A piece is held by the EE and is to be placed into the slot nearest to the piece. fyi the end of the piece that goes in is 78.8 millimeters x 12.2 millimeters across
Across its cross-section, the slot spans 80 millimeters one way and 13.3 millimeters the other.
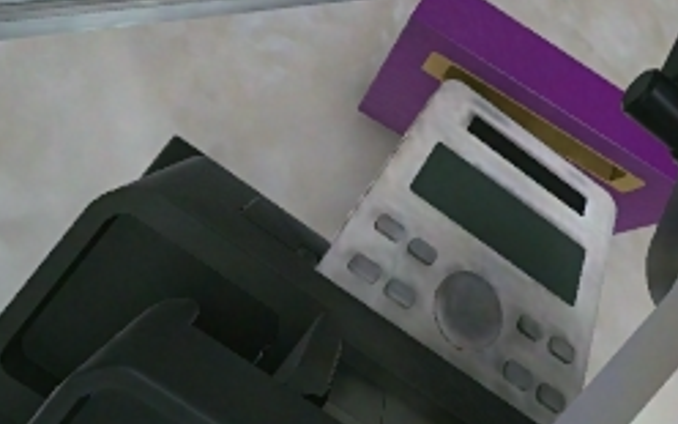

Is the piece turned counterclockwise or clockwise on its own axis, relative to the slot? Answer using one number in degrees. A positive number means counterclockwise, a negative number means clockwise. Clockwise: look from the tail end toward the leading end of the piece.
-0.5
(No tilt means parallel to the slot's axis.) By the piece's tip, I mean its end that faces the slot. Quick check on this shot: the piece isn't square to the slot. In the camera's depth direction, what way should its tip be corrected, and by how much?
Toward the camera, 20.3°
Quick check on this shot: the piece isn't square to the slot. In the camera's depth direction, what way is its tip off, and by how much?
Away from the camera, 20.3°
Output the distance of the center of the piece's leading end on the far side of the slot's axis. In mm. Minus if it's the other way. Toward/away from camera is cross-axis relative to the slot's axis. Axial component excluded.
0.4
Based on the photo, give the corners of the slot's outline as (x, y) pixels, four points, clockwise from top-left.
(451, 63), (629, 174), (609, 182), (439, 77)
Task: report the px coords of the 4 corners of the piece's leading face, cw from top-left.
(456, 76), (614, 195), (593, 210), (441, 95)
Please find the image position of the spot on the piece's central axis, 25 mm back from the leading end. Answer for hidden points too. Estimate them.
(508, 192)
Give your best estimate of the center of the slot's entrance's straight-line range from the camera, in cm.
20.5 cm
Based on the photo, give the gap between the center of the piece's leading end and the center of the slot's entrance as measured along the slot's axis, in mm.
8.4
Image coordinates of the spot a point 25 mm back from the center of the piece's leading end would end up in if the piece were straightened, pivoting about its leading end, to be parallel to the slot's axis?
(503, 205)
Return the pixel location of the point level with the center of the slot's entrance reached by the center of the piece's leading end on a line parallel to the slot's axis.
(535, 127)
